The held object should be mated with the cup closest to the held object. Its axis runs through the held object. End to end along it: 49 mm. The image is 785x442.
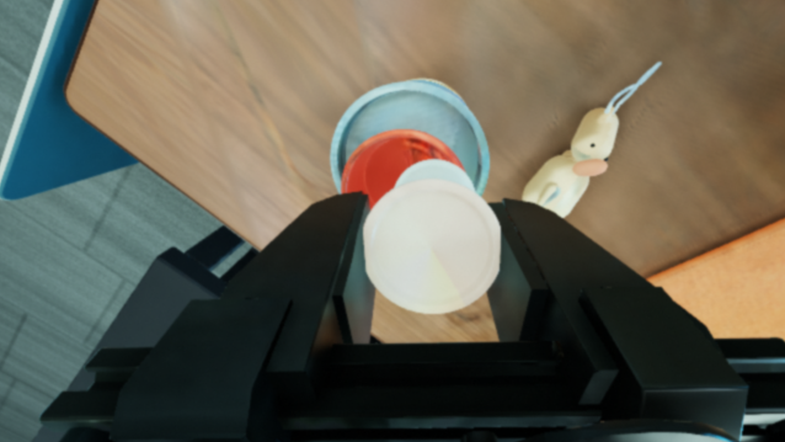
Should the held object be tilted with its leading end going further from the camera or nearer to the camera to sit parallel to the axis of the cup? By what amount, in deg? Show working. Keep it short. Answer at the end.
Leading end at (433, 201)
30 mm back along its center line: (432, 224)
If it were straight, that would be at (430, 243)
The difference has a component of 17.8 px nearer to the camera
At about 3.36 px/mm, that's 17.8 / 3.36 = 5.3 mm
Its rear end leans asin(5.3 / 30) = 10° that way, so its leading end points further from the camera
Answer: 10° nearer
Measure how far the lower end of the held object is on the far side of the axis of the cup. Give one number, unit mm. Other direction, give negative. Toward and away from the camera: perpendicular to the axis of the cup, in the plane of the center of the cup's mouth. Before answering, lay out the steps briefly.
Leading end at (433, 201), cup at (403, 196)
Gap along the axis ≈ 4.3 mm
Pushed straight in, it lands at (434, 196)
Its miss has a component of 5.5 px nearer to the camera
Scale that way ≈ 2.55 px/mm
Offset = 5.5 / 2.55 = 2.2 mm
Answer: -2.2
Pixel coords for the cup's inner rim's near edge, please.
(414, 138)
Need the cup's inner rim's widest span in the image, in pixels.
117
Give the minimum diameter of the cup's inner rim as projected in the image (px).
108
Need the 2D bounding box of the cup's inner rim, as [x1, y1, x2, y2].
[346, 137, 462, 246]
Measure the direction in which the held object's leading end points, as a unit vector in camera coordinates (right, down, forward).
[0.06, -0.24, 0.97]
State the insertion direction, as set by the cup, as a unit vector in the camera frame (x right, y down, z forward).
[0.08, -0.41, 0.91]
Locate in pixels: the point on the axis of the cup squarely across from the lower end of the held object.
(402, 200)
